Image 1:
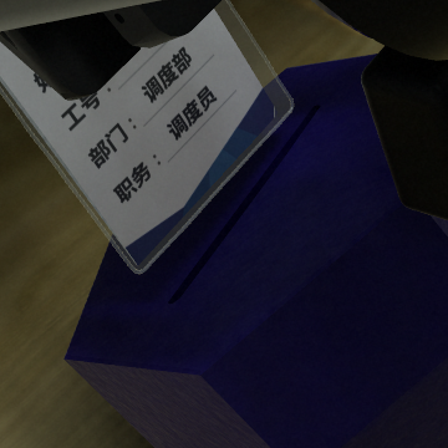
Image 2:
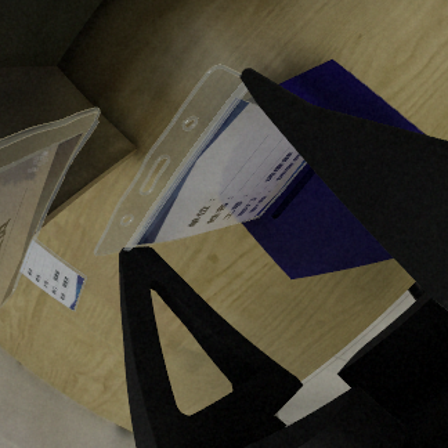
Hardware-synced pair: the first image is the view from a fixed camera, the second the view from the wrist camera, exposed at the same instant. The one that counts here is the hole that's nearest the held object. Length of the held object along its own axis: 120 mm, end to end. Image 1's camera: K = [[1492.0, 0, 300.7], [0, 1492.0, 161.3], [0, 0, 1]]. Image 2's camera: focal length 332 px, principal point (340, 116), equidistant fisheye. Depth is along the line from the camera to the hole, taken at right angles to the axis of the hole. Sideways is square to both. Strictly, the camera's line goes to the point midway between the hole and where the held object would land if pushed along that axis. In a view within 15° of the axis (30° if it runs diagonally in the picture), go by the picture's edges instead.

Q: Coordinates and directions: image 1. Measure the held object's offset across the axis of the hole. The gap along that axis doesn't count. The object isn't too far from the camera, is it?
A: Yes, it is.
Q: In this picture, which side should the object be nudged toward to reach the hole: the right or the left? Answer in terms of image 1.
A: It should be nudged toward the right.
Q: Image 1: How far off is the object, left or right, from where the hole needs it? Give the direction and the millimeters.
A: 3.9 mm left
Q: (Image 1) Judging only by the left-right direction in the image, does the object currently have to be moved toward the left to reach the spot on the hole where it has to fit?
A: No
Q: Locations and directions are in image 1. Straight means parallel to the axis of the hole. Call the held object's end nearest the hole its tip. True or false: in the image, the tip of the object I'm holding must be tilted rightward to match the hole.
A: True
